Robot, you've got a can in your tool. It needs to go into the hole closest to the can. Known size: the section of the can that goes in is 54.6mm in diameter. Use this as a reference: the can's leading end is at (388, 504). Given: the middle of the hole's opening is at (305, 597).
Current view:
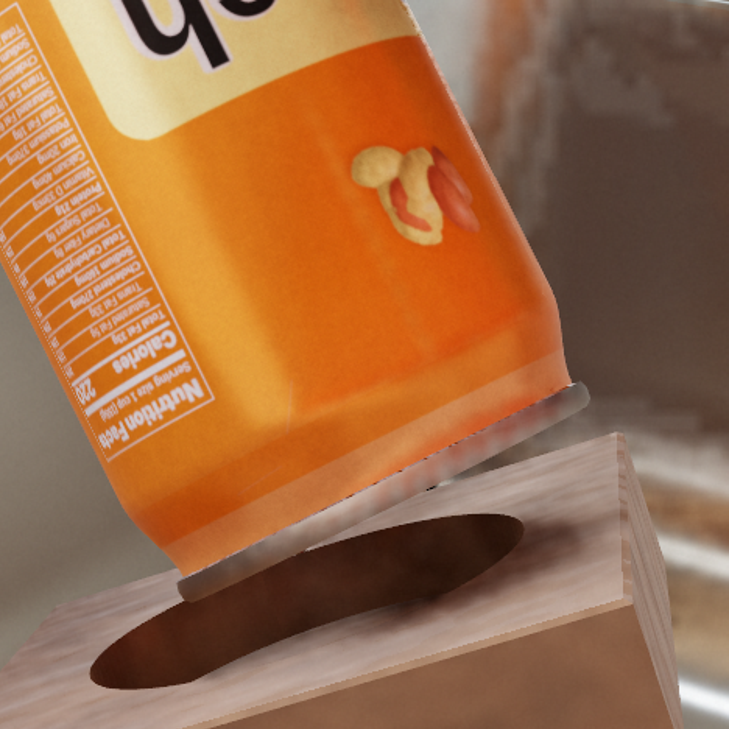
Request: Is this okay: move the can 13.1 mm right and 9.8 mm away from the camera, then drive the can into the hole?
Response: No. That move goes the wrong way. Tilt the can's rear end 7° right and 10° towards the camera, pivoting on its leading end. Move the can 13.1 mm left and 9.8 mm away from the camera. Then push it straight in.
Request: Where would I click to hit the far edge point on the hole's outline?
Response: (295, 555)
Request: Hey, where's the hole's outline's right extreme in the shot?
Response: (522, 522)
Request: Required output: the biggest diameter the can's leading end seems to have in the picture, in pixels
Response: 455 px
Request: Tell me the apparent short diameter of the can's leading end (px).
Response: 10 px
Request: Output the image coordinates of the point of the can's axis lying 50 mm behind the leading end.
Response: (197, 123)
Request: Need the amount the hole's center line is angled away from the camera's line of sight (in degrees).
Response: 78°
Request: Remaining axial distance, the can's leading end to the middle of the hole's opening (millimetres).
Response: 9.4 mm
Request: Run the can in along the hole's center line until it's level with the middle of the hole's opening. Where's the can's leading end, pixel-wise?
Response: (413, 578)
